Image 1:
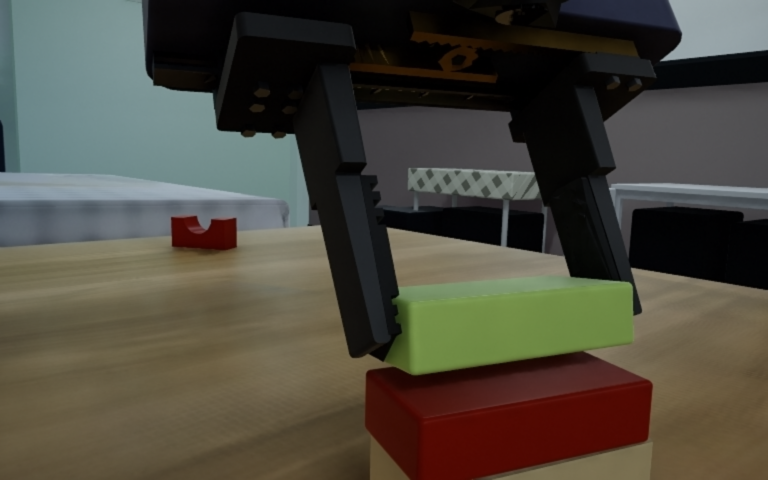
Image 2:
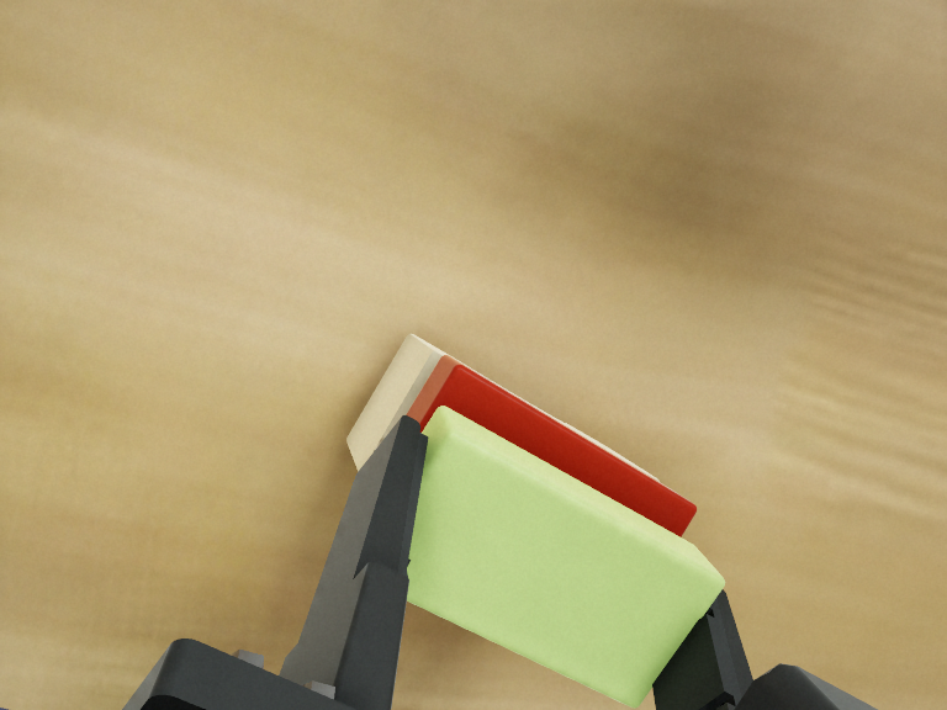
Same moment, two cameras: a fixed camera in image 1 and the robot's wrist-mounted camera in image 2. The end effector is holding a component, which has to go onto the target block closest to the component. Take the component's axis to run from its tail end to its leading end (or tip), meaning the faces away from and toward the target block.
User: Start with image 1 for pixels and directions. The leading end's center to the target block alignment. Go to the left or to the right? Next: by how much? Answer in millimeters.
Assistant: 3.3 mm right
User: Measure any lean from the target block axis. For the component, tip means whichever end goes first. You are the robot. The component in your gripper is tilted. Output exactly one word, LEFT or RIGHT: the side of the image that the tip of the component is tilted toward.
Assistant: RIGHT
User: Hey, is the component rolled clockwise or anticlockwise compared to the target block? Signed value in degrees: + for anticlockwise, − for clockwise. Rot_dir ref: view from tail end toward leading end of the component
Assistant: 1
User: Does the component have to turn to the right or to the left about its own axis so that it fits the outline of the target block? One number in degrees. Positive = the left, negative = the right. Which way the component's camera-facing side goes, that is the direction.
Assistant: 1
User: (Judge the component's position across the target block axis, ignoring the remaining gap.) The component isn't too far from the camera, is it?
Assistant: Yes, it is.
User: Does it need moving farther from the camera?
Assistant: No.
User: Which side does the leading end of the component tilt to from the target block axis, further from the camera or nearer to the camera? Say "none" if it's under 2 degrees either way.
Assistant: Nearer
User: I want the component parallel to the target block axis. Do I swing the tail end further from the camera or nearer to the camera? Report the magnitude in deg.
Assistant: 6 degrees nearer
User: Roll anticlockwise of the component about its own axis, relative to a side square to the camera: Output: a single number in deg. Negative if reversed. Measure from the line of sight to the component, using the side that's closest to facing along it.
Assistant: 34
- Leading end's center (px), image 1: (495, 347)
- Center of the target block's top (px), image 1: (507, 374)
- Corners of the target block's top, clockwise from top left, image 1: (362, 368), (567, 342), (657, 380), (420, 421)
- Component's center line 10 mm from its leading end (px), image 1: (494, 306)
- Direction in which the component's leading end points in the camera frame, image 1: [0.03, 1.00, 0.02]
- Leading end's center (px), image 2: (531, 541)
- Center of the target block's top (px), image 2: (546, 505)
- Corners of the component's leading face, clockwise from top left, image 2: (439, 401), (695, 544), (611, 664), (352, 537)
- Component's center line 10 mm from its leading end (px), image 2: (544, 567)
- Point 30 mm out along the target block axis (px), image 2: (605, 563)
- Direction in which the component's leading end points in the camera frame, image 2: [-0.17, -0.25, 0.95]
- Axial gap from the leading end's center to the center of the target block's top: 4.2 mm
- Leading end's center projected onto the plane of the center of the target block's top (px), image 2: (524, 533)
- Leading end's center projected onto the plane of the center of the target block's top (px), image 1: (494, 364)
